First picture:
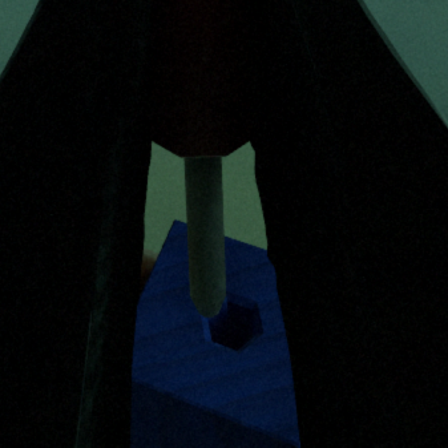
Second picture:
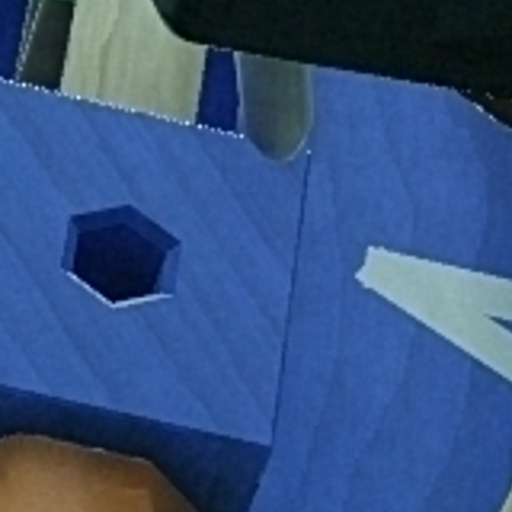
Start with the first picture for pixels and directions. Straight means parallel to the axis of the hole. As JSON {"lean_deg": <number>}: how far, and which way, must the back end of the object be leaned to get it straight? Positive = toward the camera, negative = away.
{"lean_deg": 17}
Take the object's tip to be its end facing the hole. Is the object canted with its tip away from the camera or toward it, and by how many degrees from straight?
Tip toward the camera, 17°
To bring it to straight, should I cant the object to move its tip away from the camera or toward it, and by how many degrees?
Tip away from the camera, 17°
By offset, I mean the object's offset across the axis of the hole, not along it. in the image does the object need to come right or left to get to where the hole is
right
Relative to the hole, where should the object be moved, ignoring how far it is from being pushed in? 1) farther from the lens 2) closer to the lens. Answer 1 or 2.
1
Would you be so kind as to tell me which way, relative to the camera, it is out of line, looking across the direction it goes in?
Toward the camera
